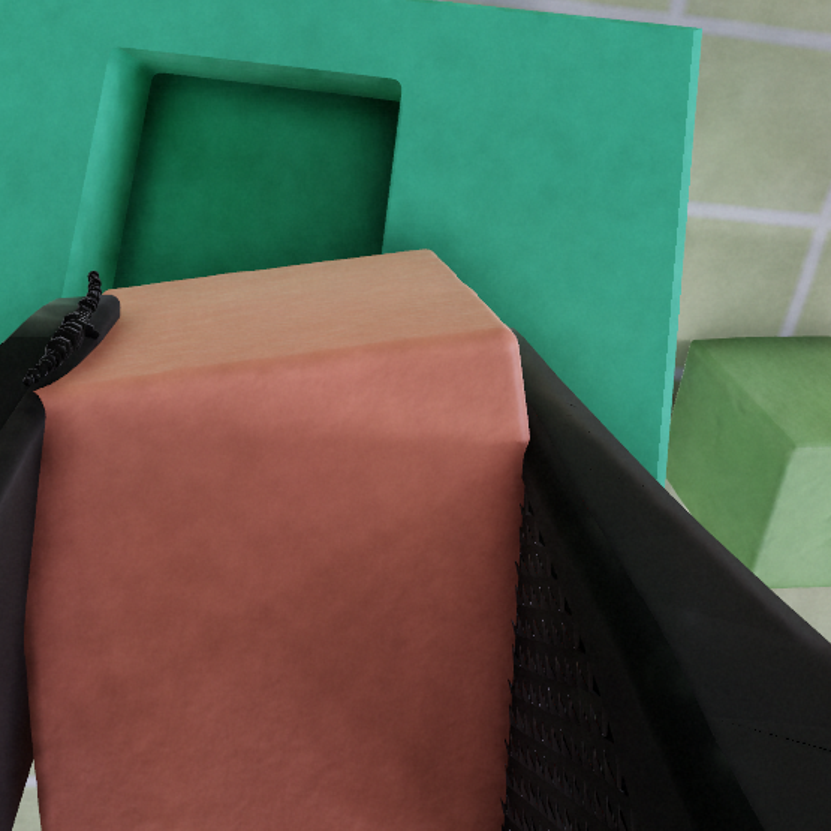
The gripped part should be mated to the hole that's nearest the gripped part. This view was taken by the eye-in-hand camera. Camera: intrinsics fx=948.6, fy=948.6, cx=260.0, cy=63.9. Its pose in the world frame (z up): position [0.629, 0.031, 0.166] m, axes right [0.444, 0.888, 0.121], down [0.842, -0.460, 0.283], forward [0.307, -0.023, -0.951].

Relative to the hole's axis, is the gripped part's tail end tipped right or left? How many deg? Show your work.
Leading end at (287,443)
30 mm back along its center line: (288,603)
If it were straight, that would be at (222,530)
The difference has a component of 64.3 px right
At about 14.25 px/mm, that's 64.3 / 14.25 = 4.5 mm
Its tail end leans asin(4.5 / 30) = 9° that way, so its leading end points left
Final answer: right, 9°

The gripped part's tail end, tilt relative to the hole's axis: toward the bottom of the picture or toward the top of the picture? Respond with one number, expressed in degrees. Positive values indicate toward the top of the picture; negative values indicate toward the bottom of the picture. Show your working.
Leading end at (287,443)
30 mm back along its center line: (288,603)
If it were straight, that would be at (222,530)
The difference has a component of 72.3 px toward the bottom of the picture
At about 15.65 px/mm, that's 72.3 / 15.65 = 4.6 mm
Its tail end leans asin(4.6 / 30) = 9° that way, so its leading end points toward the top of the picture
Final answer: -9

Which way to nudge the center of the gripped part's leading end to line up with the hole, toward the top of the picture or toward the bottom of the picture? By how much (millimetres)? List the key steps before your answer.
Leading end at (287,443), hole at (226,216)
Gap along the axis ≈ 9.6 mm
Pushed straight in, it lands at (301,425)
Its miss has a component of 207.8 px toward the bottom of the picture
Scale that way ≈ 9.14 px/mm
Offset = 207.8 / 9.14 = 22.7 mm
Final answer: up, 22.7 mm

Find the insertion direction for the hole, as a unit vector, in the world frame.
[0.53, 0.05, -0.85]

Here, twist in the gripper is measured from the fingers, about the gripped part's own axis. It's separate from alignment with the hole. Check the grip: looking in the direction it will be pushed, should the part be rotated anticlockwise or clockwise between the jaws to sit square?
It should be rotated clockwise between the jaws.

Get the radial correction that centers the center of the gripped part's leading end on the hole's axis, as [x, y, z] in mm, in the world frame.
[-20.5, 2.6, -12.7]

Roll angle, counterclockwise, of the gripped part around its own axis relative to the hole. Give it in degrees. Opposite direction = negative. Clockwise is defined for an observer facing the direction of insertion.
15

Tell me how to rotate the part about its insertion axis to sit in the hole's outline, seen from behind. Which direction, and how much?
Clockwise, 15 degrees

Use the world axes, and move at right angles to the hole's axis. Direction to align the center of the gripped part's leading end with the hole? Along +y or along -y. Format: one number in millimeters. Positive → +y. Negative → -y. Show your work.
Move right ≈ -8.5 mm, along [0.35, 0.89, 0.28]
Move toward the bottom of the picture ≈ -22.7 mm, along [0.77, -0.45, 0.46]
y: -8.5 × 0.89 + -22.7 × -0.45 = 2.6 mm
Final answer: 2.6

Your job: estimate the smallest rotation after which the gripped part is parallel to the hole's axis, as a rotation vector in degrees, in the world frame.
[4, -12, 1]
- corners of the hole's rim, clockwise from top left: (107,43), (404,79), (360,411), (51,351)
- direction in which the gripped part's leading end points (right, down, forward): [0.03, 0.03, 1.00]
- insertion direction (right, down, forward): [0.18, 0.18, 0.97]
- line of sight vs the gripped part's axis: 20°
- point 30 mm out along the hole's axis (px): (151,206)
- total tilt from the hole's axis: 12°
